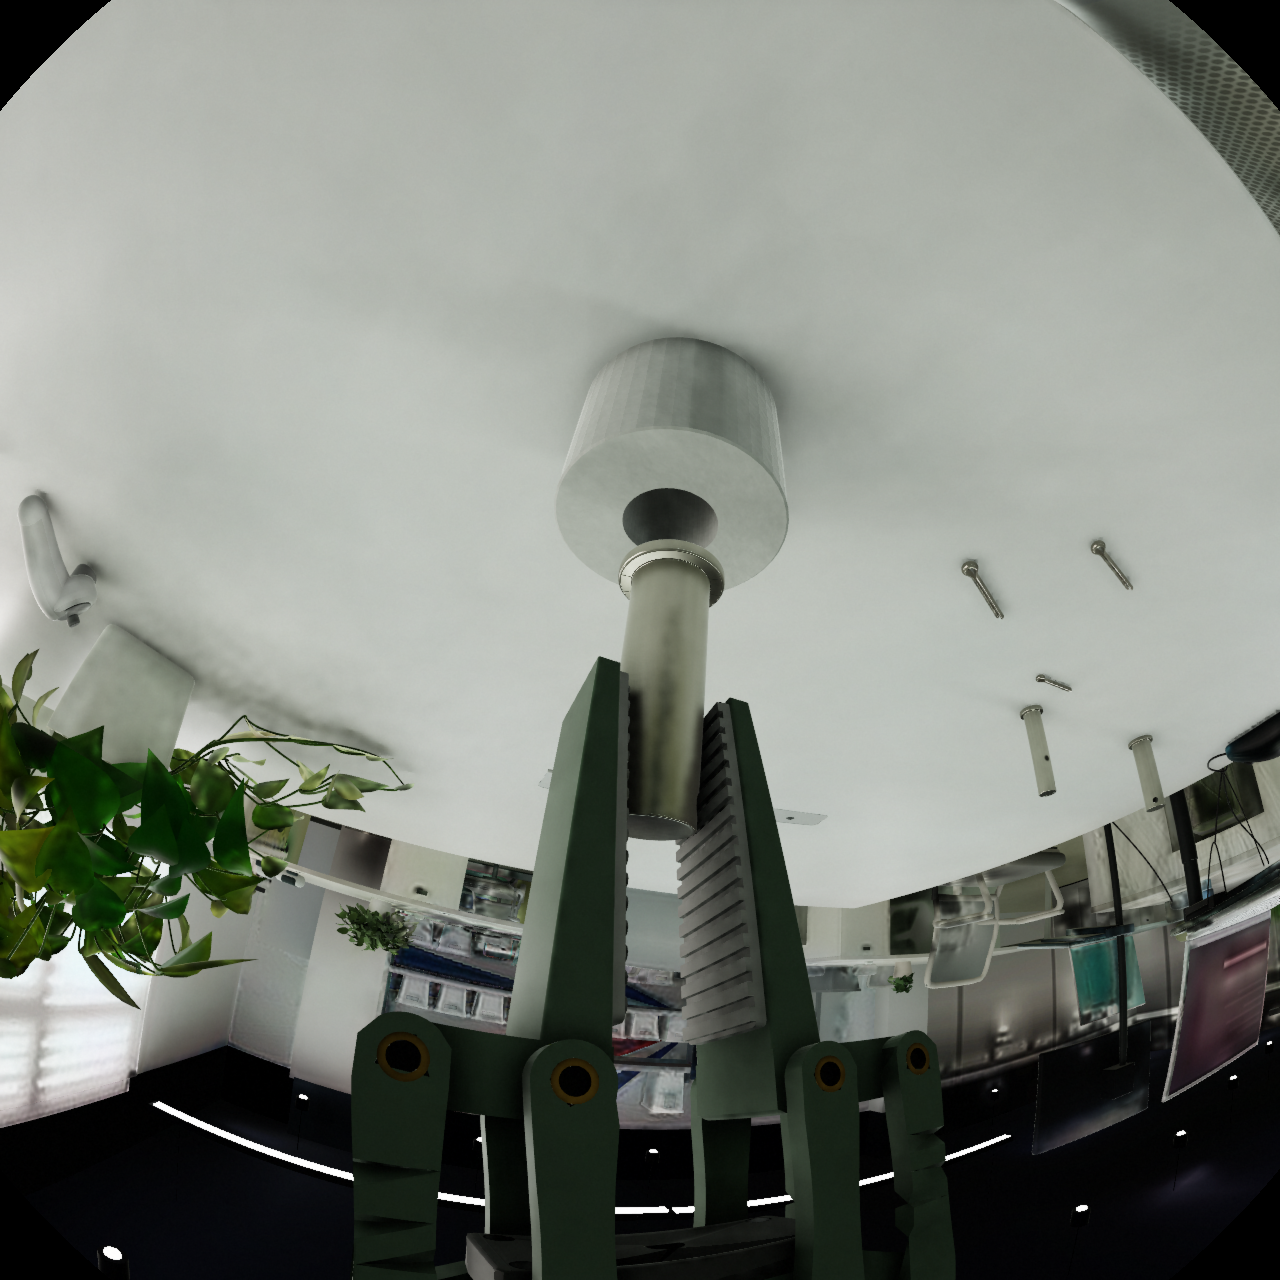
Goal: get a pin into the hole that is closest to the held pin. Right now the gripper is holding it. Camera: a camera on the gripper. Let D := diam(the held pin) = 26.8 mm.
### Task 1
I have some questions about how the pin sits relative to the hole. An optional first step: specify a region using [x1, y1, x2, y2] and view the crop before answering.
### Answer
[340, 340, 950, 950]
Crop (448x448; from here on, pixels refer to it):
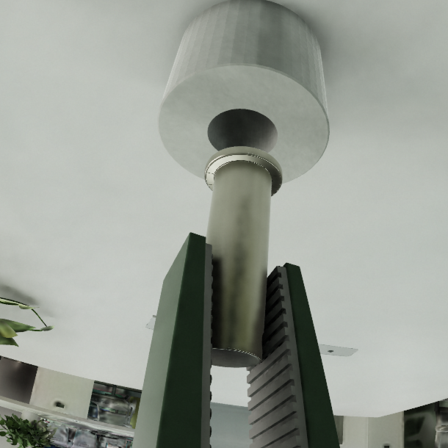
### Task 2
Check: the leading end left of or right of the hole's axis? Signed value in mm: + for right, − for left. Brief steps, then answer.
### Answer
Leading end at (243, 172), hole at (242, 135)
Gap along the axis ≈ 29.7 mm
Pushed straight in, it lands at (248, 115)
Its miss has a component of 4.6 px right
Scale that way ≈ 2.49 px/mm
Offset = 4.6 / 2.49 = 1.8 mm
So: +1.8
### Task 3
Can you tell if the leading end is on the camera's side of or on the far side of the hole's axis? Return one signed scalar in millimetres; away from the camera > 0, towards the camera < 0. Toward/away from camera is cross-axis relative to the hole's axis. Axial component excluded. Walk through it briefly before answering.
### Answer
Leading end at (243, 172), hole at (242, 135)
Gap along the axis ≈ 29.7 mm
Pushed straight in, it lands at (248, 115)
Its miss has a component of 20.4 px towards the camera
Scale that way ≈ 1.81 px/mm
Offset = 20.4 / 1.81 = 11.3 mm
So: -11.3
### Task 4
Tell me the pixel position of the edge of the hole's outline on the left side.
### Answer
(207, 132)
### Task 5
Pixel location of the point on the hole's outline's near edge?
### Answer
(244, 108)
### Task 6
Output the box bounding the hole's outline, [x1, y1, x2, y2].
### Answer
[207, 108, 277, 159]
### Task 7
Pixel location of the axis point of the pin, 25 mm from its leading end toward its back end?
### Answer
(238, 233)
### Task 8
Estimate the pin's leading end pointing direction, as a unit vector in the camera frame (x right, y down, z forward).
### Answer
[0.10, -0.82, 0.56]
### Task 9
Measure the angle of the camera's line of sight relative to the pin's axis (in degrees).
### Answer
49
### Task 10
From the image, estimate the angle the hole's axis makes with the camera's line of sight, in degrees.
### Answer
44
